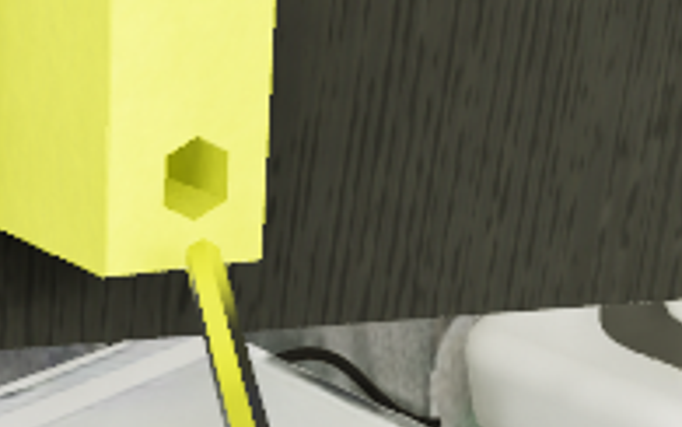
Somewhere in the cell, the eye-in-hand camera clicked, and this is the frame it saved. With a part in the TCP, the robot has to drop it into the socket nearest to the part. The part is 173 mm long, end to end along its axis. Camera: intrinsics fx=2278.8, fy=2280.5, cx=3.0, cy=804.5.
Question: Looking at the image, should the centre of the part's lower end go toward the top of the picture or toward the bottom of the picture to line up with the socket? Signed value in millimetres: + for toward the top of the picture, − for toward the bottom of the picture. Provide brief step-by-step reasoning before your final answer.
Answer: Leading end at (202, 253), socket at (195, 178)
Gap along the axis ≈ 5.9 mm
Pushed straight in, it lands at (179, 244)
Its miss has a component of 67.0 px toward the bottom of the picture
Scale that way ≈ 8.12 px/mm
Offset = 67.0 / 8.12 = 8.3 mm
Answer: +8.3
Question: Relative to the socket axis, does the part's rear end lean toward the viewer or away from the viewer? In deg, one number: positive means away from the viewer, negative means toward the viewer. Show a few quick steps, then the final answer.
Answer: Leading end at (202, 253)
50 mm back along its center line: (234, 405)
If it were straight, that would be at (431, 349)
The difference has a component of 132.3 px toward the viewer
At about 7.45 px/mm, that's 132.3 / 7.45 = 17.8 mm
Its rear end leans asin(17.8 / 50) = 21° that way, so its leading end points away from the viewer
Answer: -21
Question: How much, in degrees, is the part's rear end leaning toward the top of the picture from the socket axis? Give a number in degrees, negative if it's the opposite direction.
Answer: -15
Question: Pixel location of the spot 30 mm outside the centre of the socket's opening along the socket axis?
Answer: (323, 225)
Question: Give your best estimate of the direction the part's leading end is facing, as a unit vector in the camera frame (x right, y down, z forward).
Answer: [0.00, -0.53, 0.85]
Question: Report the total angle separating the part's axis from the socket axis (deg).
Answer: 26
